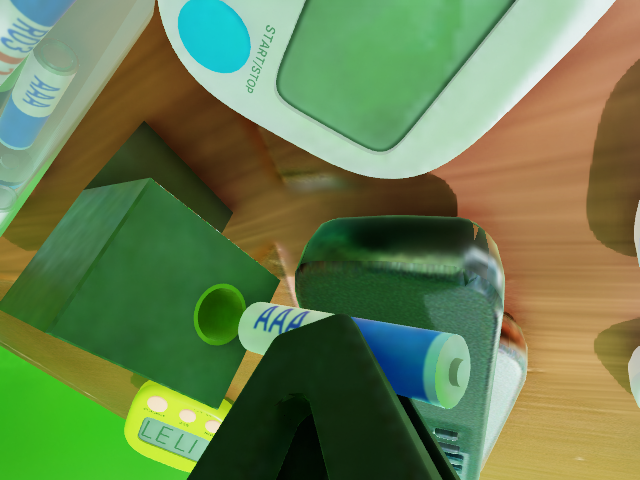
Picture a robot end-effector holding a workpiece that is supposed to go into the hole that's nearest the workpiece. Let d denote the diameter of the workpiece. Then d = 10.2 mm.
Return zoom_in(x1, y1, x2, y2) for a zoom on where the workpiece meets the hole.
zoom_in(130, 140, 450, 460)
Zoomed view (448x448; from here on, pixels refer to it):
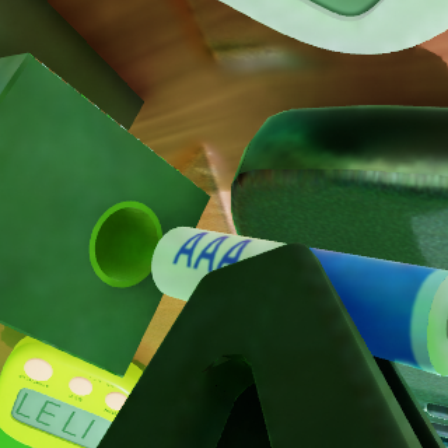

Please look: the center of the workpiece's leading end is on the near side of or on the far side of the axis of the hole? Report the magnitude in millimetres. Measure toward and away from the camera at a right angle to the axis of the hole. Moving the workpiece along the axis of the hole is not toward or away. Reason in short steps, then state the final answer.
Leading end at [177, 261], hole at [127, 244]
Gap along the axis ≈ 9.7 mm
Pushed straight in, it lands at [139, 252]
Its miss has a component of 13.8 px to the far side
Scale that way ≈ 5.22 px/mm
Offset = 13.8 / 5.22 = 2.6 mm
Answer: 2.6 mm to the far side

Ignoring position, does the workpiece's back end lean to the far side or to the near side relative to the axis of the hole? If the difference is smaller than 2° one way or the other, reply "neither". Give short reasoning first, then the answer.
Leading end at [177, 261]
30 mm back along its center line: [341, 298]
If it were straight, that would be at [339, 298]
The difference has a component of 1.1 px to the far side
At about 5.12 px/mm, that's 1.1 / 5.12 = 0.2 mm
Its back end leans asin(0.2 / 30) = 0° that way
Answer: neither

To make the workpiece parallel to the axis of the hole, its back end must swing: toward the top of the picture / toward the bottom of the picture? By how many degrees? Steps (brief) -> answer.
Leading end at [177, 261]
30 mm back along its center line: [341, 298]
If it were straight, that would be at [339, 298]
The difference has a component of 0.1 px toward the top of the picture
At about 8.86 px/mm, that's 0.1 / 8.86 = 0.0 mm
Its back end leans asin(0.0 / 30) = 0° that way
Answer: 0°
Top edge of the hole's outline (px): [137, 207]
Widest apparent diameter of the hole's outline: 76 px
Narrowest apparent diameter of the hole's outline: 61 px
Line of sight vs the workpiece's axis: 40°
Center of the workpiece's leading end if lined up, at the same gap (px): [165, 252]
